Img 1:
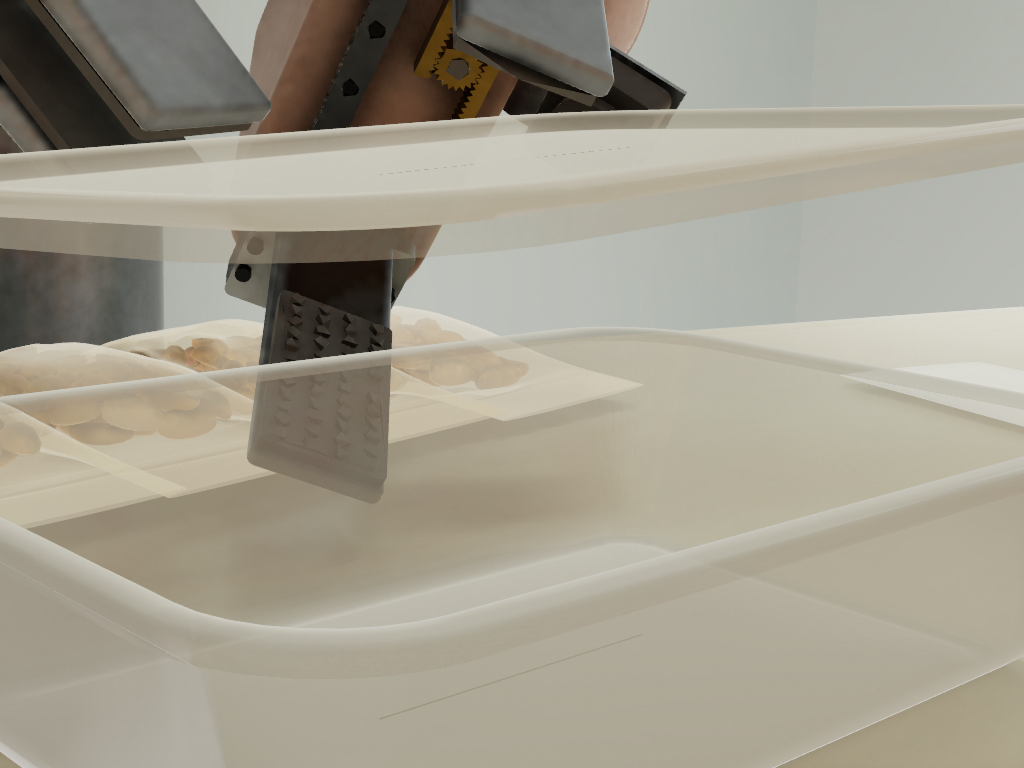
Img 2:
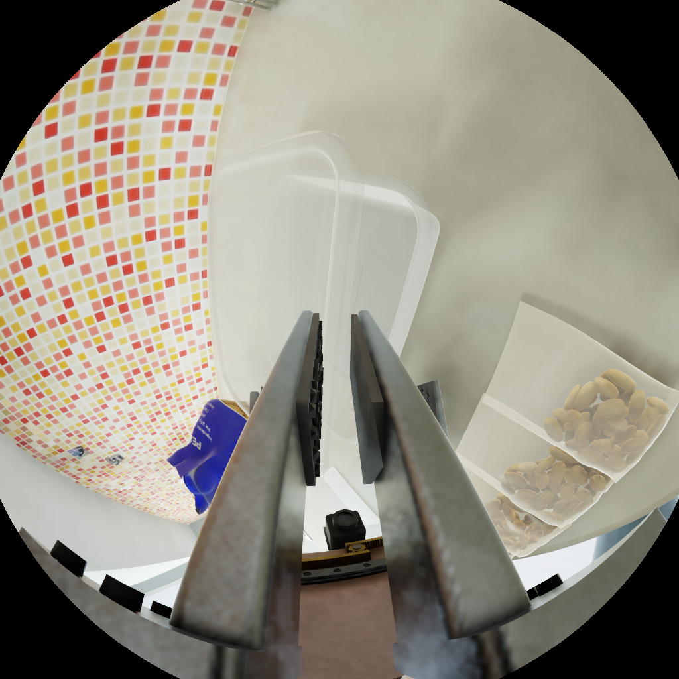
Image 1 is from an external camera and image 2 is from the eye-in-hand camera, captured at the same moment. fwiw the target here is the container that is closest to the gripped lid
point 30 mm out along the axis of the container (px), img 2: [270, 330]
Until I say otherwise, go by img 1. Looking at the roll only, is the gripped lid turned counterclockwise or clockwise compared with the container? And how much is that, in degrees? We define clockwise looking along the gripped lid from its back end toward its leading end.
6° counterclockwise
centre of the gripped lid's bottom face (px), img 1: [514, 171]
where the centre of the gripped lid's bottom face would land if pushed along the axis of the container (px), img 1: [505, 434]
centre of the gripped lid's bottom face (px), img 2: [257, 318]
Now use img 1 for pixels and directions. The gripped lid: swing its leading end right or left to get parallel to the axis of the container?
left
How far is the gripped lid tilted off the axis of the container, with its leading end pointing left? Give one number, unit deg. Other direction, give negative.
-4
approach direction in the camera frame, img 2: [0.72, -0.31, 0.62]
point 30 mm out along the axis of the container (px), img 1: [538, 212]
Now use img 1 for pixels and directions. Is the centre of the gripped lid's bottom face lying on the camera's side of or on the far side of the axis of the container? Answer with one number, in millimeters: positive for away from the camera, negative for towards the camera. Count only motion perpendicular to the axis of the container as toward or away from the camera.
-7.7
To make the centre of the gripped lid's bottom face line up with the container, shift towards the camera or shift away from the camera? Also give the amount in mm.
7.7 mm away
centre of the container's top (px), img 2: [313, 315]
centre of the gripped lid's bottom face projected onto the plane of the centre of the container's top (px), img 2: [311, 302]
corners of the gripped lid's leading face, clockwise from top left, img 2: [215, 164], [372, 123], [325, 485], [228, 386]
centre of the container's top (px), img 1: [530, 422]
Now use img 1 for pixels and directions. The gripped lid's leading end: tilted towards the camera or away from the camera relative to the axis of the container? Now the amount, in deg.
0°
